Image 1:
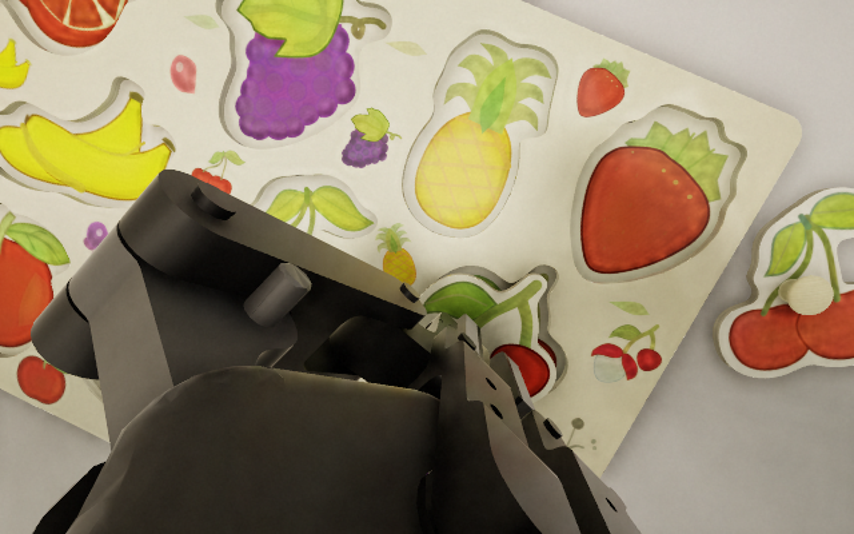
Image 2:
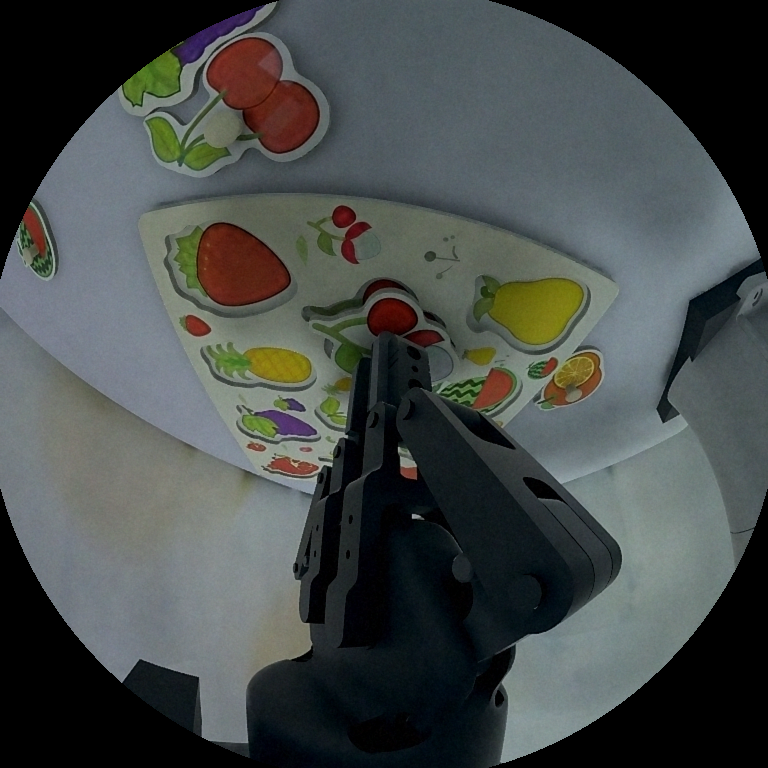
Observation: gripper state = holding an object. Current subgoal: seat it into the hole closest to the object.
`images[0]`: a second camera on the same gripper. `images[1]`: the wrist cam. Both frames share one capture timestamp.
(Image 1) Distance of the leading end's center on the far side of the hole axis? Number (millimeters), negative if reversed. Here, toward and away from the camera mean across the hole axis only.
1
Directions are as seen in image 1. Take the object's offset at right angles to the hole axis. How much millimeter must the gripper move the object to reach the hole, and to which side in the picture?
4 mm to the right
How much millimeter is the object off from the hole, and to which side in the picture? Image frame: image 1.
4 mm to the left
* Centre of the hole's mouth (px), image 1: (472, 346)
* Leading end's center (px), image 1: (462, 350)
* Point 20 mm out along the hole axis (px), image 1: (473, 366)
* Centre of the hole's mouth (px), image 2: (383, 340)
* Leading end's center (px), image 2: (389, 347)
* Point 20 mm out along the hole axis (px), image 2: (383, 373)
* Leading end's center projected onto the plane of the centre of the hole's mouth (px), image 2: (389, 345)
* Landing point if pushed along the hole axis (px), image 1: (462, 349)
